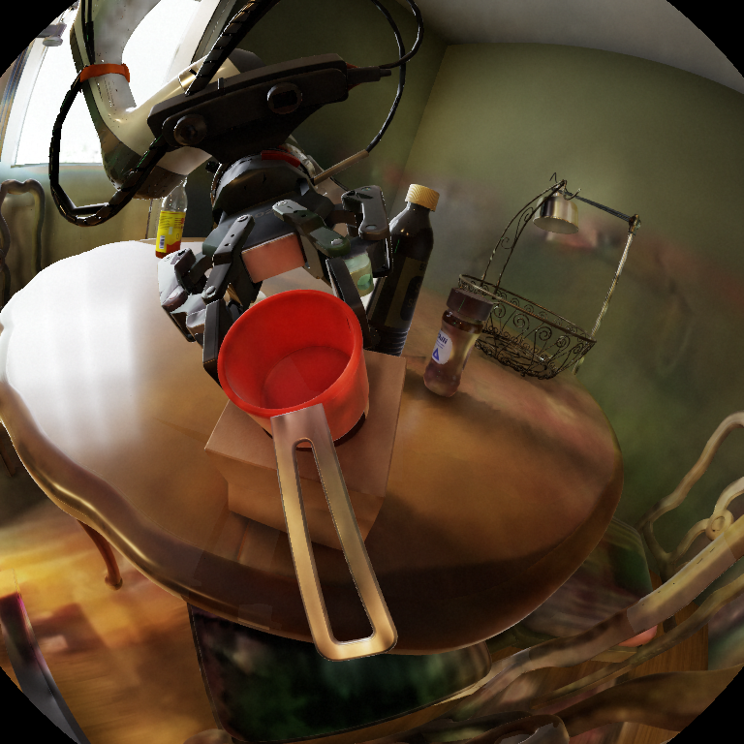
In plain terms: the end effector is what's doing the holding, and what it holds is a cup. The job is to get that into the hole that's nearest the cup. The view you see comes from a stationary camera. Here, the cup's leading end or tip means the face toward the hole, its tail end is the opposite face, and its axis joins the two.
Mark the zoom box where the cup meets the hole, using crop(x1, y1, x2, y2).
crop(200, 260, 410, 470)
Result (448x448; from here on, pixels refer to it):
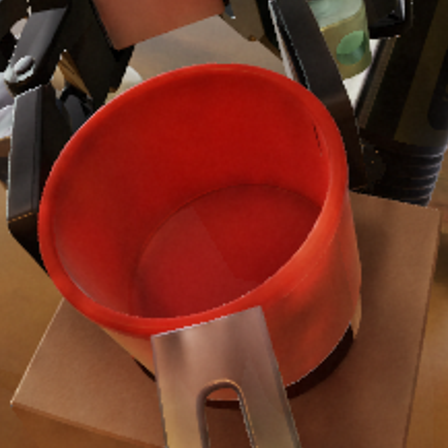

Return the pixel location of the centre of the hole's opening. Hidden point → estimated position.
(239, 299)

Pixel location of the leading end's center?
(238, 283)

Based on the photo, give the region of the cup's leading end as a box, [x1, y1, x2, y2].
[123, 181, 360, 401]

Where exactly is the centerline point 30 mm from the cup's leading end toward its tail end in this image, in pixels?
(192, 199)

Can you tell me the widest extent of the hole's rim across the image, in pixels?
241 px

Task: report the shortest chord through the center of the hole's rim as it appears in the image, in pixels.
199 px

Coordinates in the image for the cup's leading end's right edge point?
(360, 260)

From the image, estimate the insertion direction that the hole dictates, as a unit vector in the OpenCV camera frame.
[-0.10, 0.65, 0.76]

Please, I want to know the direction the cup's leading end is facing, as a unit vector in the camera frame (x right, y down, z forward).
[0.09, 0.50, 0.86]

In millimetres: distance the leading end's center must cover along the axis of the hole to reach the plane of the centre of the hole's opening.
8 mm

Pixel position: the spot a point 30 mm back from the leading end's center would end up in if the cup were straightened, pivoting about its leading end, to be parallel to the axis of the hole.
(230, 174)

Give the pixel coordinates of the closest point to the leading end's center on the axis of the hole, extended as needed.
(237, 277)

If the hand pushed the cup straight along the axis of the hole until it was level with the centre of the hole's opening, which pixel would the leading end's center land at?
(239, 305)

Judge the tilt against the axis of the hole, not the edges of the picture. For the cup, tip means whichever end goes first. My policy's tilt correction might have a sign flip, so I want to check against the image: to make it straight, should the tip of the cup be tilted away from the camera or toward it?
The tip should be tilted toward the camera.

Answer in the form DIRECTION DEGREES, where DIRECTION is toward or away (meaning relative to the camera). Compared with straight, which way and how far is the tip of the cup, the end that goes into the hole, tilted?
away 8

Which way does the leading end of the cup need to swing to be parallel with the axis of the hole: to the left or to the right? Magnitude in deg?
Left, 12°

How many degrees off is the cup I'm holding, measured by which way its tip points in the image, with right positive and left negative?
12°

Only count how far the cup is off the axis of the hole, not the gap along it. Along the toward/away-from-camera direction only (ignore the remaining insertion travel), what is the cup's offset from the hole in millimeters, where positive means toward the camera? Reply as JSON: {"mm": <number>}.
{"mm": 1}

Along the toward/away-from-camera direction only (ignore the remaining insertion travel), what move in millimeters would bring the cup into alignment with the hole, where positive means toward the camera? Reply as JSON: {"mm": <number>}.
{"mm": -1}

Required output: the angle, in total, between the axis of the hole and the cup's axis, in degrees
15°
